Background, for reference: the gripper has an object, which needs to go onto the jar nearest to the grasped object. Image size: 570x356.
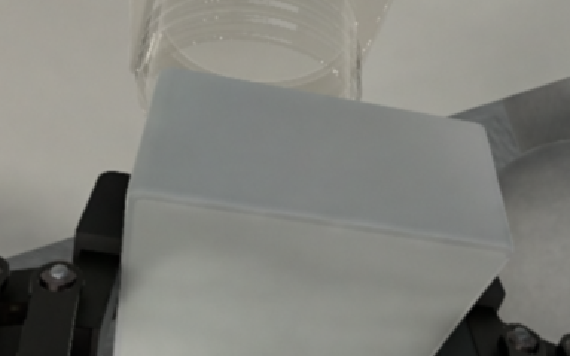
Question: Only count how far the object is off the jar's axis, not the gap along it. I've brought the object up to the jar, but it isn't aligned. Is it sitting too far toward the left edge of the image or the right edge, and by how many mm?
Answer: The right edge, 10.7 mm

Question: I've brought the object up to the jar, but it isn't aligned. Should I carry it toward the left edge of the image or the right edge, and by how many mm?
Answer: The left edge, 10.7 mm

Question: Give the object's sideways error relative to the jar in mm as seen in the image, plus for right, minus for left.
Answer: +10.7 mm

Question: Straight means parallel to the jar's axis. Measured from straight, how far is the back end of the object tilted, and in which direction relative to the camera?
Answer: 11°, toward the camera

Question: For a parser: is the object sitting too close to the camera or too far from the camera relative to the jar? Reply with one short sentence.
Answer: It is too far from the camera.
